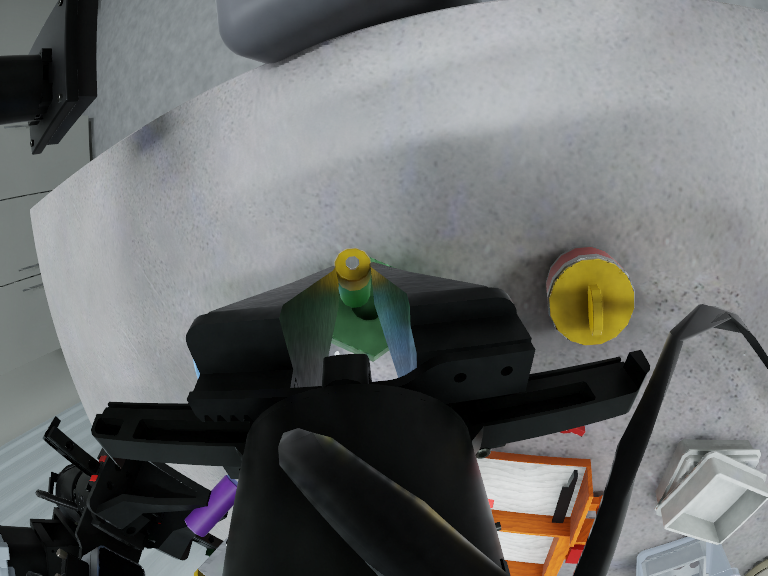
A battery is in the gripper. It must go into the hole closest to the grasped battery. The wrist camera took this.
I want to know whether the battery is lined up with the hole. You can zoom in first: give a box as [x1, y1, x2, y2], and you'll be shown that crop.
[290, 240, 400, 350]
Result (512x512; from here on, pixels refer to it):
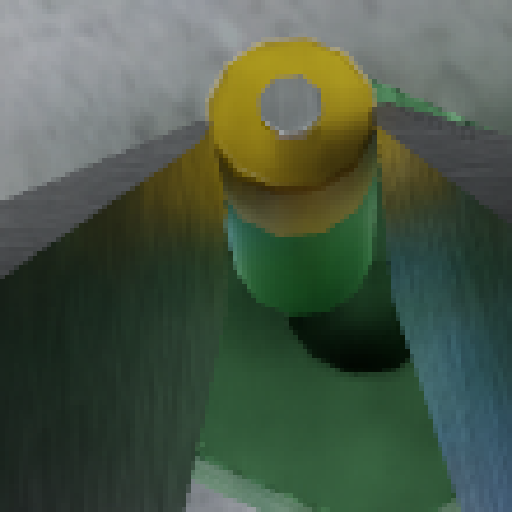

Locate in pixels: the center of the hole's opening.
(364, 294)

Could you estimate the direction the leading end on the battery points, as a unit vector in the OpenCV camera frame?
[-0.05, 0.32, 0.95]

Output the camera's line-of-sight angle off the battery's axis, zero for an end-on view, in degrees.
18 degrees

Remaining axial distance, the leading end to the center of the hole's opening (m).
0.002 m

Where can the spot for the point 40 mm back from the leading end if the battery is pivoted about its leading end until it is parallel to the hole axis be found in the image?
(294, 132)

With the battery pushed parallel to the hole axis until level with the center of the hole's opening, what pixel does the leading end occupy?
(303, 255)

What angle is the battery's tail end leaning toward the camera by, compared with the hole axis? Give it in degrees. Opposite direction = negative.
-1

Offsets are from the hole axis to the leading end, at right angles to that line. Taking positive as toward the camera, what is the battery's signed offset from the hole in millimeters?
-5 mm

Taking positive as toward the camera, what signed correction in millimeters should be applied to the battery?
+5 mm

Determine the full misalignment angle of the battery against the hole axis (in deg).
1 degree
